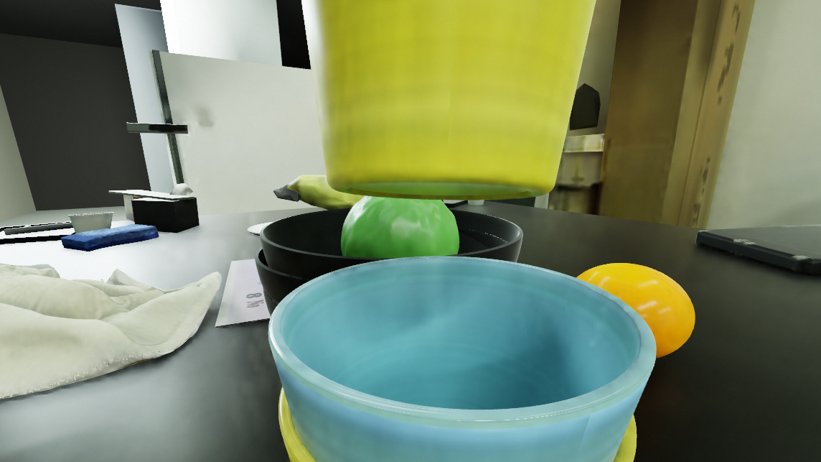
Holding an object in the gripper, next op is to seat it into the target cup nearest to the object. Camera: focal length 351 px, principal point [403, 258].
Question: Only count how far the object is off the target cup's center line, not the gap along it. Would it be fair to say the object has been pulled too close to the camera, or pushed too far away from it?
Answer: pushed
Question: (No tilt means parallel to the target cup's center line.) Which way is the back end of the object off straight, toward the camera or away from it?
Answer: Away from the camera, by 9°.
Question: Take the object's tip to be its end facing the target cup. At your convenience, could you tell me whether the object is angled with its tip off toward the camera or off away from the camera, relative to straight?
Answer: Toward
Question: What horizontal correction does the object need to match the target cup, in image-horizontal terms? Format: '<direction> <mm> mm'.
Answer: right 3 mm
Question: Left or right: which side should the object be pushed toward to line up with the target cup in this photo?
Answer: right
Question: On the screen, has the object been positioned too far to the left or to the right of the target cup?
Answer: It has been positioned too far to the left.
